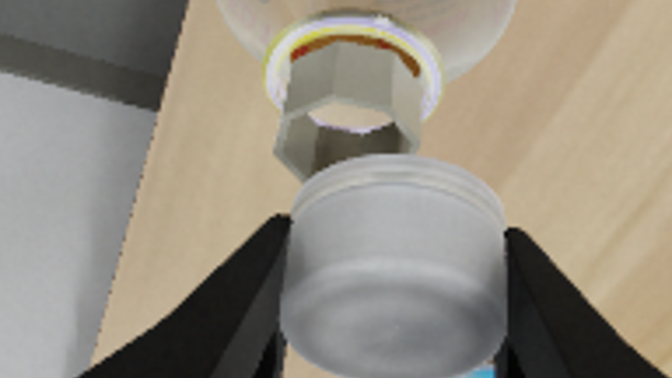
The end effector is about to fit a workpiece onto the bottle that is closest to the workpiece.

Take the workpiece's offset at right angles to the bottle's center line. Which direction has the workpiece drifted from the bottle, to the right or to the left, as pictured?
It has drifted to the right.
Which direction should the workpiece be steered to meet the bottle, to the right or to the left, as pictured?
It should be steered to the left.
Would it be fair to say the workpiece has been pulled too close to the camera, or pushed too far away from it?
pulled
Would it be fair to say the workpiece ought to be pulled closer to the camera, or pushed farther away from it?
pushed
